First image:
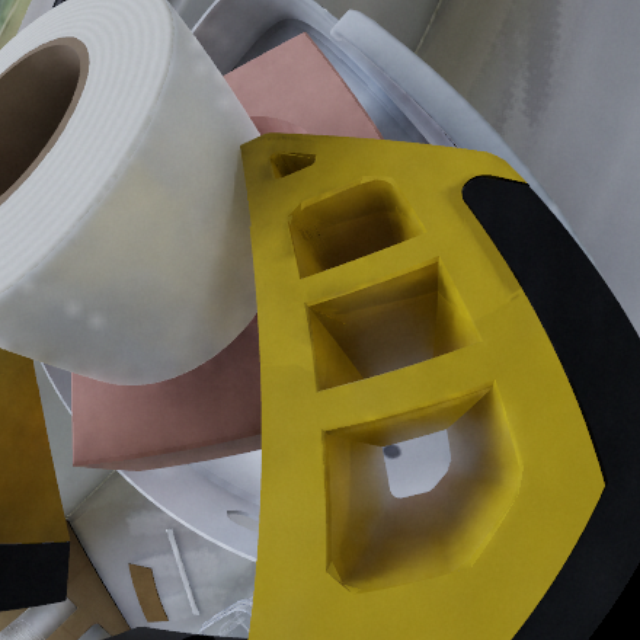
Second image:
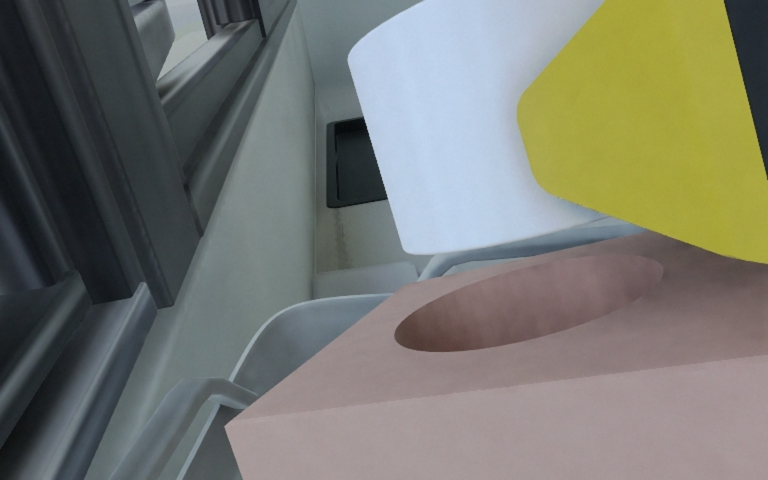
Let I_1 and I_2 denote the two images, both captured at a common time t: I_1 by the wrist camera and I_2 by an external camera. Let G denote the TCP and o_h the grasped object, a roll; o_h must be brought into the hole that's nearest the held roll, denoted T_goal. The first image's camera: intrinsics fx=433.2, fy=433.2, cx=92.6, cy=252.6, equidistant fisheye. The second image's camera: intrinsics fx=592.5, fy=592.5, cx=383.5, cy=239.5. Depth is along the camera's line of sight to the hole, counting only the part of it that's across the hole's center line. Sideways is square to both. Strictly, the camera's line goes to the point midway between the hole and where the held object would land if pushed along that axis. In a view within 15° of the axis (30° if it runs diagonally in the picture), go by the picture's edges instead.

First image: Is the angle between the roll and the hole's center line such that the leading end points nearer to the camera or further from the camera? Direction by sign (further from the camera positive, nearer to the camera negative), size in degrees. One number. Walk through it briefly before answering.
If it were straight, the roll would be seen about 45° from end-on
It's seen about 44° from end-on
Its back end leans 45 - 44 = 1° nearer to the camera, so its leading end points further from the camera
Answer: +1
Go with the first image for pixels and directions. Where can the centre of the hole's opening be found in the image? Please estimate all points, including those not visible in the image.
(220, 212)
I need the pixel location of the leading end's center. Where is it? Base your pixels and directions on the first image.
(147, 238)
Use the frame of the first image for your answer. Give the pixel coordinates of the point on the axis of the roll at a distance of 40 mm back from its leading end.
(9, 132)
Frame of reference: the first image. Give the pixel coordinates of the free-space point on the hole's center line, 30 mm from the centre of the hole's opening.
(158, 145)
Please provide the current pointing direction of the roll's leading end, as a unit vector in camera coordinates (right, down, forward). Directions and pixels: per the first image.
[0.63, 0.41, 0.66]
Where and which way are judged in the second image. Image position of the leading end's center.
(548, 209)
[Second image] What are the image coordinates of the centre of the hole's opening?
(520, 297)
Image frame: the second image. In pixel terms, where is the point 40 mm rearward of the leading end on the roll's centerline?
(498, 23)
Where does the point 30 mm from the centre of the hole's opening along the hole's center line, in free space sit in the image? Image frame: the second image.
(486, 179)
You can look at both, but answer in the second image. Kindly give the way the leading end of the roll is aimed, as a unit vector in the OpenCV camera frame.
[0.28, 0.95, 0.10]
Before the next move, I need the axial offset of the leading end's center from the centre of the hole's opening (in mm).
20.8 mm
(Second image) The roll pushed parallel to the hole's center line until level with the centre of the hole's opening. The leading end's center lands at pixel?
(574, 301)
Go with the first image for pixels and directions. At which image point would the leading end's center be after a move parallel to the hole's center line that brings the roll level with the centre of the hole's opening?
(192, 274)
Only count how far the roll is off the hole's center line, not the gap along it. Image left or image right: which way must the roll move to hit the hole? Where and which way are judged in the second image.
Image left
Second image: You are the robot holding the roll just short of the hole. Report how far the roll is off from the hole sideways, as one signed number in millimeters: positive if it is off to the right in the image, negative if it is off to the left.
+11.2 mm
